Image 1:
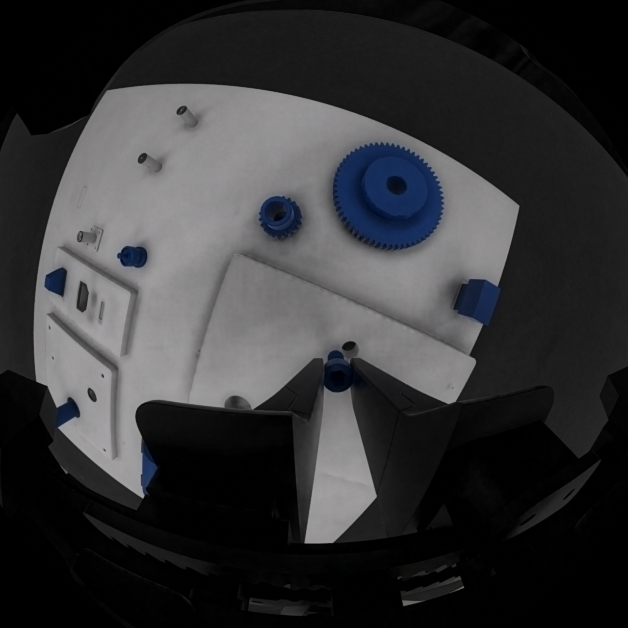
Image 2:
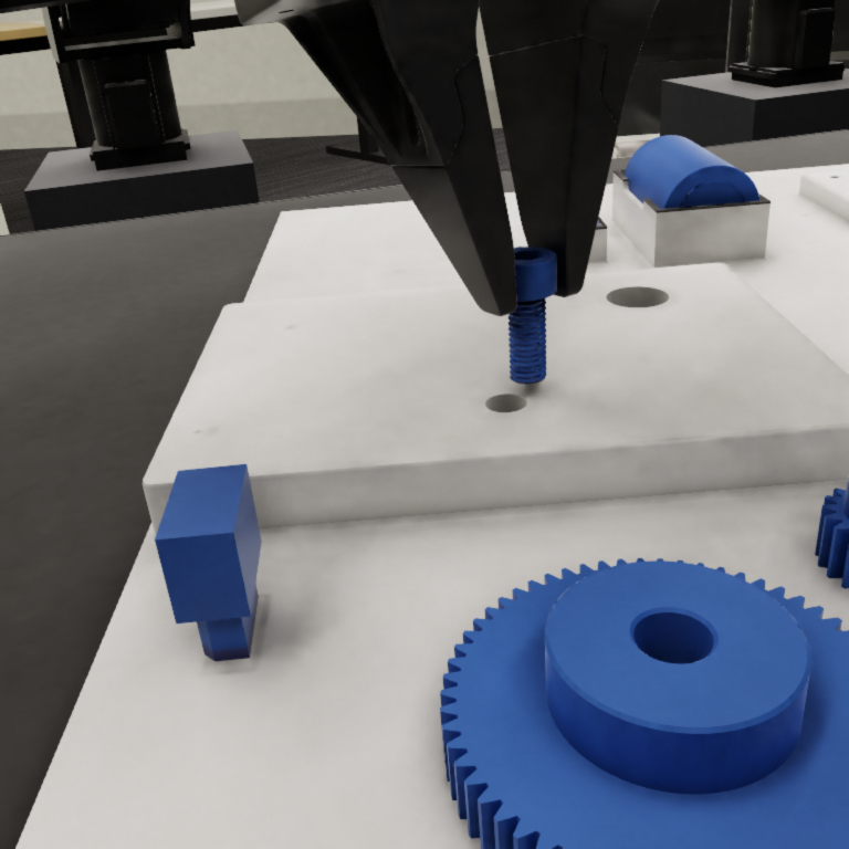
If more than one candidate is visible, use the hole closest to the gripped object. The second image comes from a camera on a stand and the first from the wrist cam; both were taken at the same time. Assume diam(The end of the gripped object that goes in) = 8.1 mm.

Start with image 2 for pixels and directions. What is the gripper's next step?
Shift the gripped object 5 mm to the left and 7 mm nearer to the camera. Then push it straight in.
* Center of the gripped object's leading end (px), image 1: (335, 357)
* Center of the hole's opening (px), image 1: (350, 349)
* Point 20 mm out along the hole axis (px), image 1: (354, 362)
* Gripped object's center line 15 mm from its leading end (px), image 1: (336, 367)
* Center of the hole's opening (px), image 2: (506, 402)
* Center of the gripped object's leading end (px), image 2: (528, 377)
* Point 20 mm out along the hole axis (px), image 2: (503, 317)
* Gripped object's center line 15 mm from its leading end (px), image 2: (526, 314)
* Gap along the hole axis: 3 mm
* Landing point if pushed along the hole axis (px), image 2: (528, 388)
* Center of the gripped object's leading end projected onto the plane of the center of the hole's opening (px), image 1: (335, 356)
